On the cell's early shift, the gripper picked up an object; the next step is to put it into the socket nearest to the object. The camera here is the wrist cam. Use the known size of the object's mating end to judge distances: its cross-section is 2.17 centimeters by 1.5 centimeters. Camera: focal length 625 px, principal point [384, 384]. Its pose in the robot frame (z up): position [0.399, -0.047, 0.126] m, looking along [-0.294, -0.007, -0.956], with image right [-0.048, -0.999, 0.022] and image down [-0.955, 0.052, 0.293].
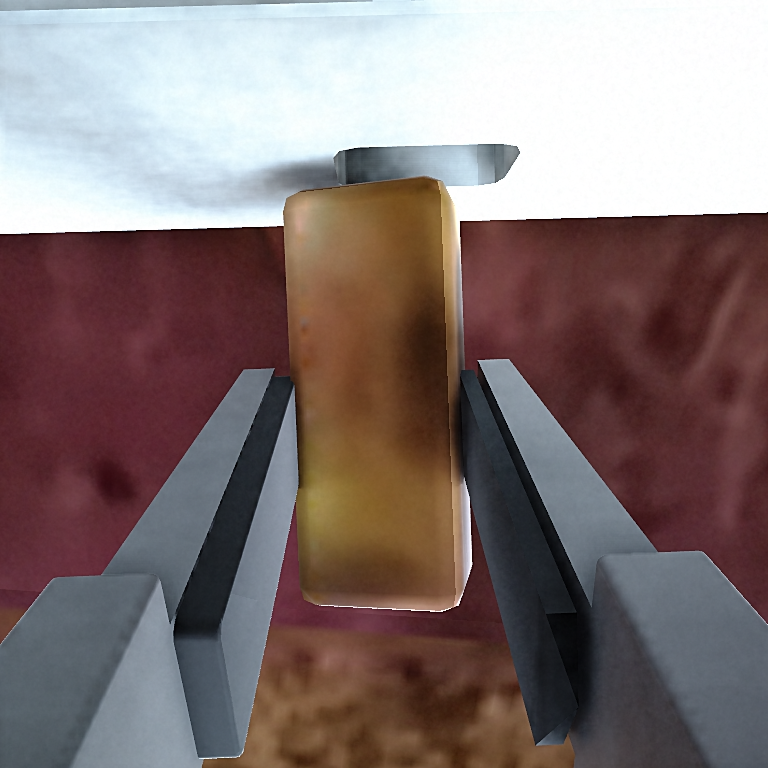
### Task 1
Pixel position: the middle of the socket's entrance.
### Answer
[424, 168]
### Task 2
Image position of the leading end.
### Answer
[372, 192]
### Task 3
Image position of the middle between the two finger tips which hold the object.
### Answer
[378, 413]
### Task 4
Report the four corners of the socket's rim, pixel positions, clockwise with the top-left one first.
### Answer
[331, 148], [526, 142], [500, 185], [339, 189]
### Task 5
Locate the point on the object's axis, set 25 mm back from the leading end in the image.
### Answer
[380, 381]
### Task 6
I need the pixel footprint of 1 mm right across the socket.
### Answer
7.6
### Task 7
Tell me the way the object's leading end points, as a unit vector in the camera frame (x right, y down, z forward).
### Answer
[-0.04, -1.00, -0.03]
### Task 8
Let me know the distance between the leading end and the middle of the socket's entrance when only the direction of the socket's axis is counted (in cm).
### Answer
0.3
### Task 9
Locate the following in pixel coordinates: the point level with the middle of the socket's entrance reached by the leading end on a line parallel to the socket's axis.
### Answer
[371, 169]
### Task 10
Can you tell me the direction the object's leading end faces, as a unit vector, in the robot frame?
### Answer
[0.96, -0.01, -0.27]
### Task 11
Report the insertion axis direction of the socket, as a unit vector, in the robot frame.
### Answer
[0.96, -0.02, -0.28]
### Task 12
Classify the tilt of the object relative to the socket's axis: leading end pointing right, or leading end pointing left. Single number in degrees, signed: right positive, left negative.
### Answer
-0.7
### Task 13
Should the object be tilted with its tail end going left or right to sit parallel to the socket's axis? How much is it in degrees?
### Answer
0.7 degrees left
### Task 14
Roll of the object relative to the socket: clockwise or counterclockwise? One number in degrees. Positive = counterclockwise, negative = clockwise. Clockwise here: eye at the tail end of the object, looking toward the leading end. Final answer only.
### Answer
14.1
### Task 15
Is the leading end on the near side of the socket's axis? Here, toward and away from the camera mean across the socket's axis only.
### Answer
yes
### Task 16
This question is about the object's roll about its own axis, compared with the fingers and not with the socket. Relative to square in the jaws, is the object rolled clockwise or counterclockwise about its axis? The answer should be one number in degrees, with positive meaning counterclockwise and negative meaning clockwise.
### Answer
14.0
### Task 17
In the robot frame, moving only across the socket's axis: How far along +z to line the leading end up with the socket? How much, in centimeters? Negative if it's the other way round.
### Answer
0.0
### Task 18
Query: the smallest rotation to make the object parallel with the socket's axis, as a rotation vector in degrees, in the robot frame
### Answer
[0, 1, -1]
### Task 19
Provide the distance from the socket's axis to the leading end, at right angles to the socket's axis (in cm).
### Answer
0.7
